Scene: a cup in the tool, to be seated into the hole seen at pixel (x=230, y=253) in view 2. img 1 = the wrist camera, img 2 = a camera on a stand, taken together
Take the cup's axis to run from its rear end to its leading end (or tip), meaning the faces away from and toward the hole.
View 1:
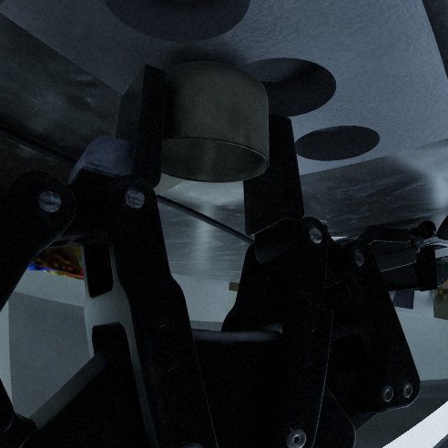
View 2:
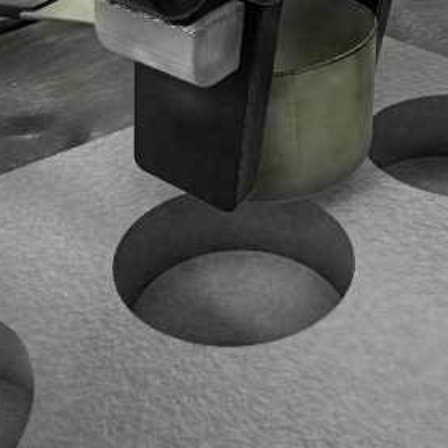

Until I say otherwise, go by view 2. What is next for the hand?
Move the cup 8 mm left and 25 mm towards the camera. Then slide it straight in.
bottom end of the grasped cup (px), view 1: (209, 87)
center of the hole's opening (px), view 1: (279, 91)
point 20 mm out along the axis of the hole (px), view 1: (280, 141)
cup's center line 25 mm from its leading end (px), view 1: (203, 156)
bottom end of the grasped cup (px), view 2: (267, 155)
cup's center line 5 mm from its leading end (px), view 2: (266, 134)
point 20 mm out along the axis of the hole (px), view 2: (221, 157)
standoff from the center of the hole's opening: 4 mm
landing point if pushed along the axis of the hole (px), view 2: (268, 172)
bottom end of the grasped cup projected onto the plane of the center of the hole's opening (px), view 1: (210, 77)
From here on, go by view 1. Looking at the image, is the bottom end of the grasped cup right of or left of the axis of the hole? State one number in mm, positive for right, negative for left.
-25
